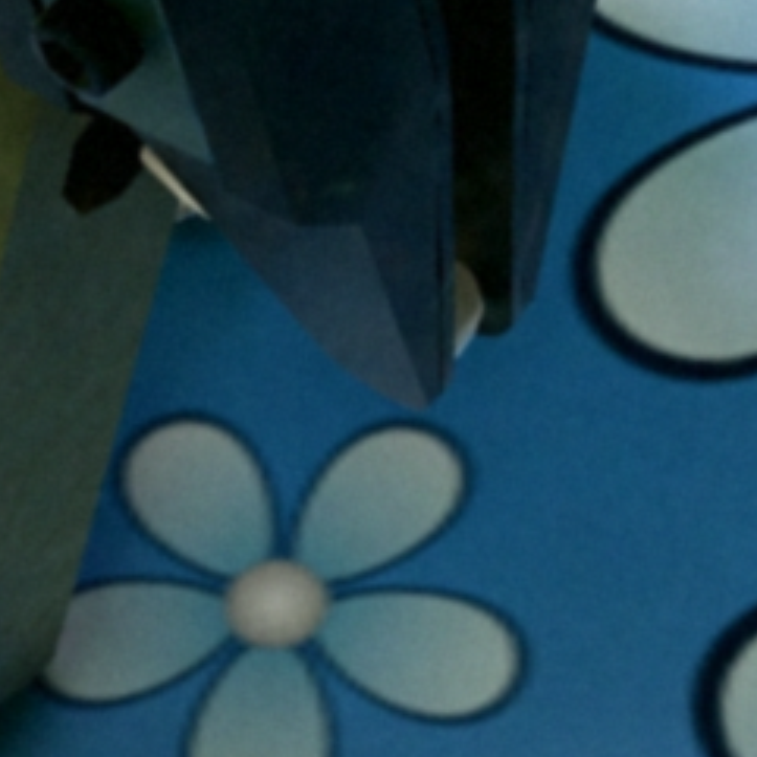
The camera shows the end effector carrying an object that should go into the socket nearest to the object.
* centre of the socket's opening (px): [117, 145]
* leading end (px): [158, 140]
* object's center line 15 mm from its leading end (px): [346, 262]
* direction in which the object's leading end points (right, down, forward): [-0.73, -0.55, 0.41]

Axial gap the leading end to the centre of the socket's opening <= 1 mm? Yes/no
yes
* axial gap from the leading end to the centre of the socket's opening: 0.1 mm
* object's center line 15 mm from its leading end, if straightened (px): [344, 263]
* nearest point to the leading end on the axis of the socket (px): [119, 146]
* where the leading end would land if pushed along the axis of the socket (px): [156, 139]

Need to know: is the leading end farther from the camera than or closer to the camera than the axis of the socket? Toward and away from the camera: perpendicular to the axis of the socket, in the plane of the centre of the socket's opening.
farther

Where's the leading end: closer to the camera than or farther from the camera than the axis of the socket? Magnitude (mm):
4.1 mm farther

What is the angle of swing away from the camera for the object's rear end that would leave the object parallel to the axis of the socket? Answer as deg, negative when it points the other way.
-1

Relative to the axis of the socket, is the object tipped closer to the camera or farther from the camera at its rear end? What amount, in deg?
1° farther
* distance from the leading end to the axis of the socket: 4.4 mm
